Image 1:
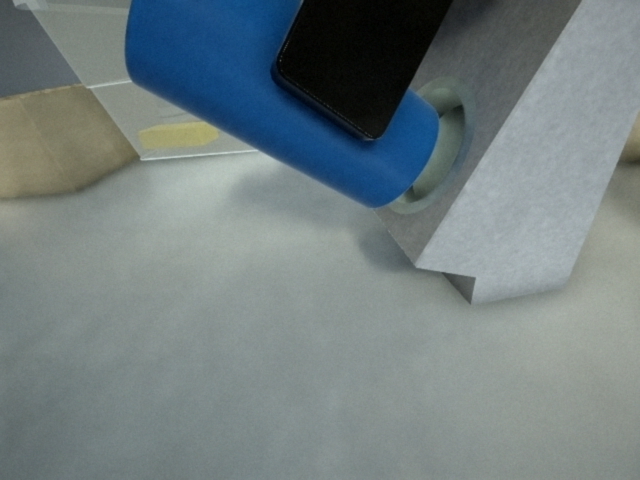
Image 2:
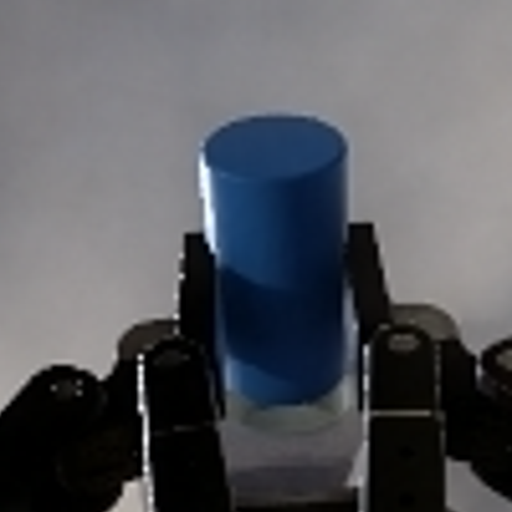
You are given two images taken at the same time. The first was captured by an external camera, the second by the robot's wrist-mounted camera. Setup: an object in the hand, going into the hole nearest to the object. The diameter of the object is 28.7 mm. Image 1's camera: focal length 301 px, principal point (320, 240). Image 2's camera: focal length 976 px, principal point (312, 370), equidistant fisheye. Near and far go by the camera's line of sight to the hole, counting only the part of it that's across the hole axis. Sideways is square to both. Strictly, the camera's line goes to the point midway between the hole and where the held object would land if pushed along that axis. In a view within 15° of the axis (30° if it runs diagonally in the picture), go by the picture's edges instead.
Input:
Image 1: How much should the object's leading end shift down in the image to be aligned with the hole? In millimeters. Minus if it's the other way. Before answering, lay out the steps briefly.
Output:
Leading end at (395, 159), hole at (417, 147)
Gap along the axis ≈ 5.7 mm
Pushed straight in, it lands at (412, 164)
Its miss has a component of 17.7 px down in the image
Scale that way ≈ 4.06 px/mm
Offset = 17.7 / 4.06 = 4.4 mm
=> -4.4

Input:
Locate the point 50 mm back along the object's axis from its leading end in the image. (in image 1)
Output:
(201, 33)

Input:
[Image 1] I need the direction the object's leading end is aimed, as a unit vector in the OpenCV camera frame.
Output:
[0.84, 0.37, 0.40]

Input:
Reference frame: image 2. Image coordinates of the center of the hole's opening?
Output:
(287, 398)

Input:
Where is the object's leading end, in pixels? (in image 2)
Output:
(285, 367)

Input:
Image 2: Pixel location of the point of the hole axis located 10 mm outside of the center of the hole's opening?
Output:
(284, 359)

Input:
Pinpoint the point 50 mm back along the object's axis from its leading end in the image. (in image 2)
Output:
(275, 177)

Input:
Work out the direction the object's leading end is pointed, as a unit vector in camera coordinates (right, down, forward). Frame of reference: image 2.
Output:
[0.02, 0.76, 0.65]

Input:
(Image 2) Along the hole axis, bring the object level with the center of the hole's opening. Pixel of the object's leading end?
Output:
(286, 388)

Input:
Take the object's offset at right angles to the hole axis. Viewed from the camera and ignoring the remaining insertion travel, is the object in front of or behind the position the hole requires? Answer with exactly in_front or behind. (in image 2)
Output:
behind

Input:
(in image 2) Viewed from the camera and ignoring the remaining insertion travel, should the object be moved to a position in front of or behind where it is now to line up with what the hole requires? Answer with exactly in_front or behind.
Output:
in_front

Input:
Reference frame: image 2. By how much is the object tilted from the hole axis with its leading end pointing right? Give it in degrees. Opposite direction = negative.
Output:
-1
